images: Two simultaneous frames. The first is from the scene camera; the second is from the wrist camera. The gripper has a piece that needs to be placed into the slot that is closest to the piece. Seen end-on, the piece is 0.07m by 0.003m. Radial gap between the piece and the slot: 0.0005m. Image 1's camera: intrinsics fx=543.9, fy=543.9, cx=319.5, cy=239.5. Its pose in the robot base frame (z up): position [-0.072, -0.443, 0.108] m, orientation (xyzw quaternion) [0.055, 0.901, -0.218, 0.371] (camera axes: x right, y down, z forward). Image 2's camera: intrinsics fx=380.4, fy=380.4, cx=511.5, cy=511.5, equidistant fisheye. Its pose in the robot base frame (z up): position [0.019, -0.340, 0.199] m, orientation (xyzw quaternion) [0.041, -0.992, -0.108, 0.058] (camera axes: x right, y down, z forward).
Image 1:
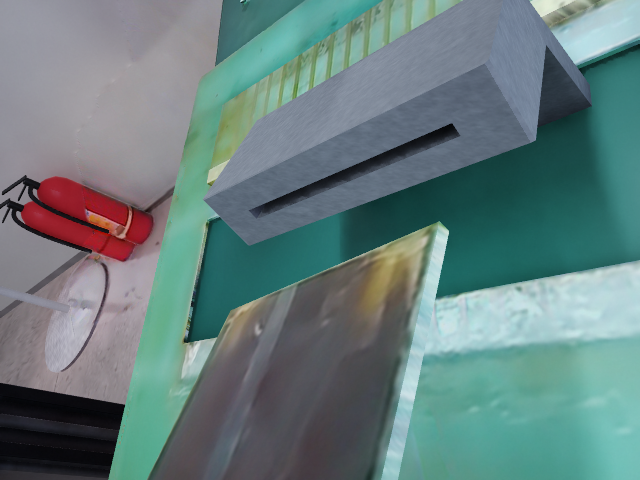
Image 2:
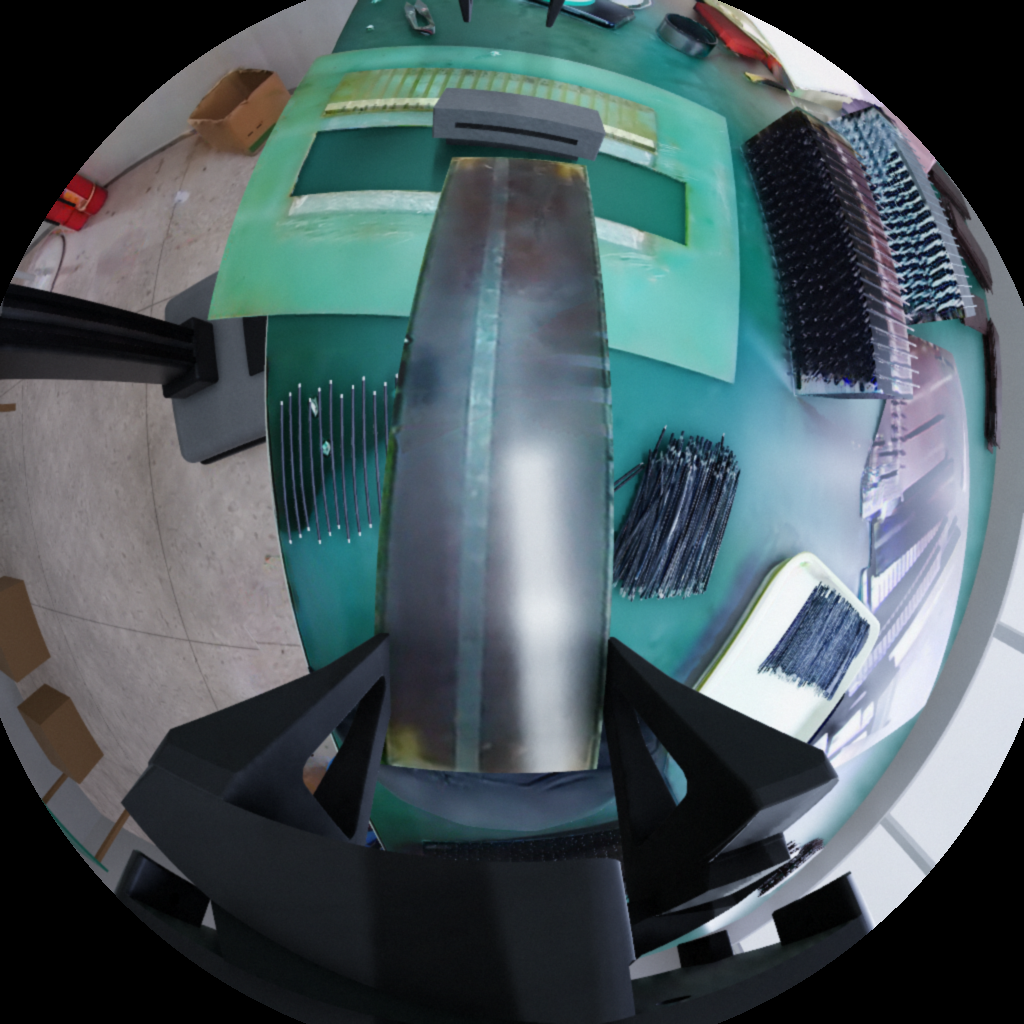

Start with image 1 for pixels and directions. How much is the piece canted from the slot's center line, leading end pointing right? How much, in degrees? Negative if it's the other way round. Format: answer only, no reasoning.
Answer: -1
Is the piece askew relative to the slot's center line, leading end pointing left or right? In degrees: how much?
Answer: 1° left
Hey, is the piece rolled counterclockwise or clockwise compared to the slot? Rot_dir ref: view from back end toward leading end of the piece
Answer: Counterclockwise
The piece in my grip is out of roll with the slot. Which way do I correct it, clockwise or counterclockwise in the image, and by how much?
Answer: Clockwise, by 6°.
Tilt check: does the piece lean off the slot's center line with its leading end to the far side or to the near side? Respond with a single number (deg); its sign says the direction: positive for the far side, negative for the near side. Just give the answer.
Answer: 0
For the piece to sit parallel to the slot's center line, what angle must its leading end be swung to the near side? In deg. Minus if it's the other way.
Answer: 0
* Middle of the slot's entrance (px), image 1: [338, 178]
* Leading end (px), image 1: [320, 277]
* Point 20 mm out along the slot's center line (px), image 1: [315, 230]
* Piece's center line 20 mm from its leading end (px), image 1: [291, 350]
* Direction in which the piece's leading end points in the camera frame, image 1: [0.30, -0.72, 0.63]
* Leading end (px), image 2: [519, 160]
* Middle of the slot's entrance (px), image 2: [516, 131]
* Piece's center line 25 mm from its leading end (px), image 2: [517, 182]
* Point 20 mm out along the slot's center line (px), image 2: [515, 143]
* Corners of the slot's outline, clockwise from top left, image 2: [455, 122], [578, 140], [576, 145], [454, 127]
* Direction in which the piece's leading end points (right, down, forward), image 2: [0.04, -0.99, 0.14]
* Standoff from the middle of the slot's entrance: 32.7 mm
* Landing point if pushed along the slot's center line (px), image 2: [521, 138]
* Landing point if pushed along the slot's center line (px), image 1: [358, 186]
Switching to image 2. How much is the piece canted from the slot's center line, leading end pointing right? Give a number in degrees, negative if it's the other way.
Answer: 0
